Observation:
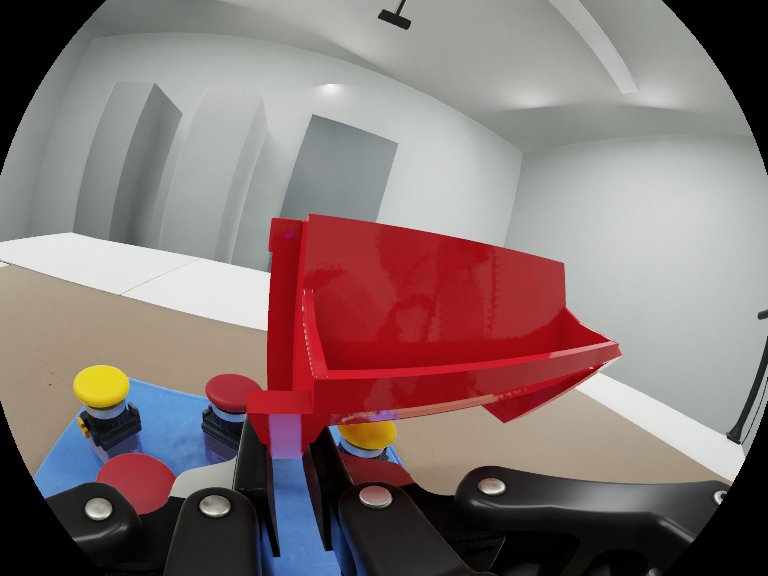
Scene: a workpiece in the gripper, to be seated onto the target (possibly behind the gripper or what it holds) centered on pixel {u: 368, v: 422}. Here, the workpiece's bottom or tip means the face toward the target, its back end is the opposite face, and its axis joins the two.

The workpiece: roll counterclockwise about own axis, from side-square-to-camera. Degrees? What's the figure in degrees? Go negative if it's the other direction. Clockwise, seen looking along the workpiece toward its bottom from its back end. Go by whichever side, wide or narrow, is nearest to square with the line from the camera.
20
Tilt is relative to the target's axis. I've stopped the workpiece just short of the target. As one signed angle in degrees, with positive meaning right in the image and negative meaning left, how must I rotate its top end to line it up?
8°
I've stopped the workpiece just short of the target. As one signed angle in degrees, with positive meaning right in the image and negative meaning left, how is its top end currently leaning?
-8°
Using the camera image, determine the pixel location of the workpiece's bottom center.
(367, 369)
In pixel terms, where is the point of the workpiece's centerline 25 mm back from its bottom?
(371, 329)
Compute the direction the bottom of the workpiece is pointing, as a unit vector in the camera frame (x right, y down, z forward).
[-0.13, 0.98, 0.13]
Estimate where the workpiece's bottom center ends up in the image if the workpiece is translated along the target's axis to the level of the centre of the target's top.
(353, 418)
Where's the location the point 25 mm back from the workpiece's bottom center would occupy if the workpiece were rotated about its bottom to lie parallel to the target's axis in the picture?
(378, 330)
